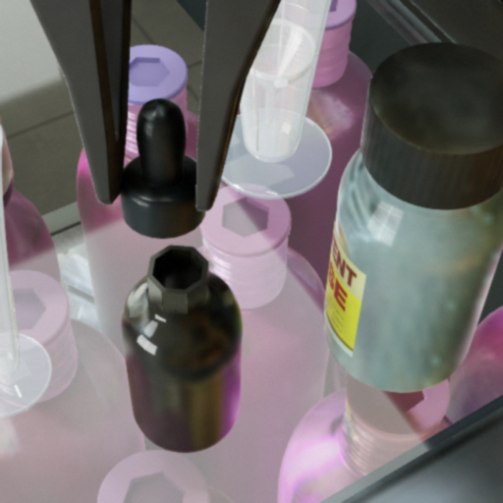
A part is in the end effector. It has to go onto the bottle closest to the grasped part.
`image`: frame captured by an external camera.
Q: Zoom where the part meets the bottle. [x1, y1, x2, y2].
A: [30, 100, 320, 390]
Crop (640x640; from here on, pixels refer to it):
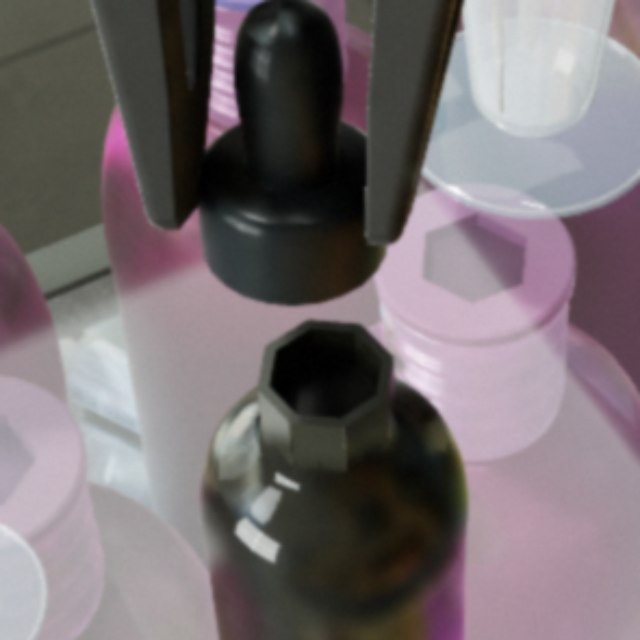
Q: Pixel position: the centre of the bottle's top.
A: (326,372)
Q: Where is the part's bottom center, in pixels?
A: (295,245)
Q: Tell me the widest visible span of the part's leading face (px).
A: 188 px
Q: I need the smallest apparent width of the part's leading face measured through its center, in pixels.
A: 129 px
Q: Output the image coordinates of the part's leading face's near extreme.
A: (299,312)
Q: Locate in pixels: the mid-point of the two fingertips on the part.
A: (280,225)
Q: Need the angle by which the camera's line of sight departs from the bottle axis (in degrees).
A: 36.9 degrees
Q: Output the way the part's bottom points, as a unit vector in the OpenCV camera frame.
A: [-0.03, 0.69, 0.72]
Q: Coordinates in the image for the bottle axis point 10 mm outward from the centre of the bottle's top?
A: (322,322)
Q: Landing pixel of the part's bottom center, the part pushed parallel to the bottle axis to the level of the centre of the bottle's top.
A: (302,343)
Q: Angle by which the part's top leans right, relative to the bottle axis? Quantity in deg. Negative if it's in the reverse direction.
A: 1.5
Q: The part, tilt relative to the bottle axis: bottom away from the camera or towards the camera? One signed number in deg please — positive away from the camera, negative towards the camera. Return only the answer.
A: -6.0
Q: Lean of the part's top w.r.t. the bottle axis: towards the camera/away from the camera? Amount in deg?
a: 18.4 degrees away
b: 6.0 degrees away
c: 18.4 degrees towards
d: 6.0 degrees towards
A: b
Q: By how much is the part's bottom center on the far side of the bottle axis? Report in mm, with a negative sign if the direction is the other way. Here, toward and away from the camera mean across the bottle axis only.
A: 4.8
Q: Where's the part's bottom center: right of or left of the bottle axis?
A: left
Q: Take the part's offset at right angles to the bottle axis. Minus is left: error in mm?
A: -2.6 mm
